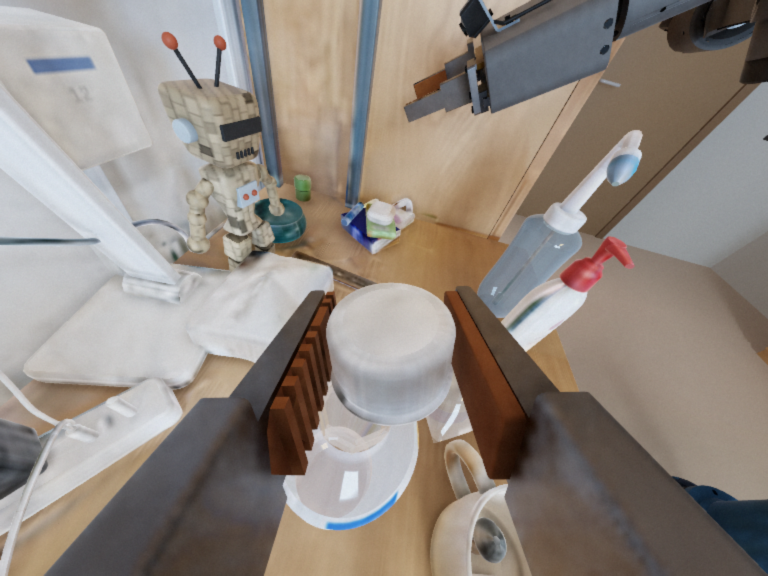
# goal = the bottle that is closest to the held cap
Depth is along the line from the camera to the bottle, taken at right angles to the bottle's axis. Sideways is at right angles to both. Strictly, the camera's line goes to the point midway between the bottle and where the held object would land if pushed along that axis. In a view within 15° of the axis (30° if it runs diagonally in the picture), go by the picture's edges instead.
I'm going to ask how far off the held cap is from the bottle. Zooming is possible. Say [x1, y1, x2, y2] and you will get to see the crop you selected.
[250, 290, 460, 500]
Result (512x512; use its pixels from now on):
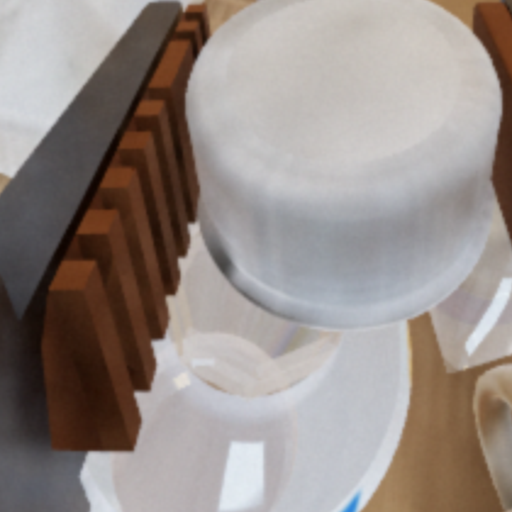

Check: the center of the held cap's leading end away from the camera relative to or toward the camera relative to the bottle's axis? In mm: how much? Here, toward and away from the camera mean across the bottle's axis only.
away, 4 mm

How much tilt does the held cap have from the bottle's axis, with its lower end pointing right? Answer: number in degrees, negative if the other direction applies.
15.1

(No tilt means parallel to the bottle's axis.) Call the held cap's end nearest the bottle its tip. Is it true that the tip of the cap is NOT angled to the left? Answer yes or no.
yes

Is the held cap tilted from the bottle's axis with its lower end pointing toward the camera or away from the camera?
toward

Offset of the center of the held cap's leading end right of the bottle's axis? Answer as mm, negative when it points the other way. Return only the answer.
5

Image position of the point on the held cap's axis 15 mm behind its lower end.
[342, 82]

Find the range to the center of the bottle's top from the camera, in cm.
8.2 cm

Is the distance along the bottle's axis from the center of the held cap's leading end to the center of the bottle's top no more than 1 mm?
no

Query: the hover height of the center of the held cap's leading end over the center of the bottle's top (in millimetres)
18 mm

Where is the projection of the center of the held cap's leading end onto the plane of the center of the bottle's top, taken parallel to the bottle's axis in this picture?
[313, 245]

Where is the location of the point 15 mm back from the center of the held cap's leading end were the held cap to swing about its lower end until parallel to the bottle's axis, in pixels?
[379, 108]
